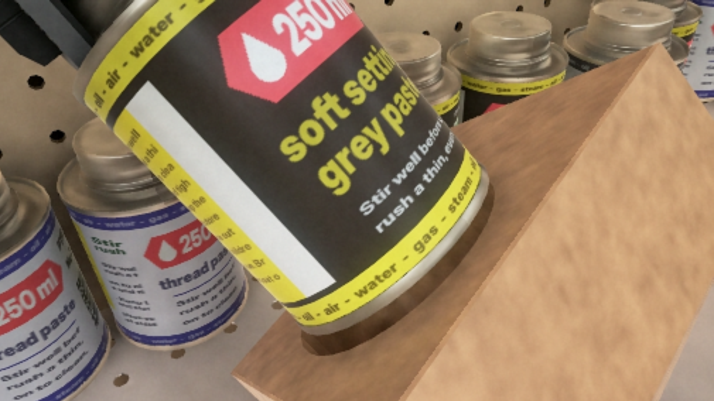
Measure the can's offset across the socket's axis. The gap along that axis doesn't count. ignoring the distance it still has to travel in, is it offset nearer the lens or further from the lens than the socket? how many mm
nearer the lens, 4.7 mm

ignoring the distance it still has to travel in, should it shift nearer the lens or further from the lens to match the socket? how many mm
further from the lens, 4.7 mm

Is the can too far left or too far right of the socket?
right

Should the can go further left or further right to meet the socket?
left
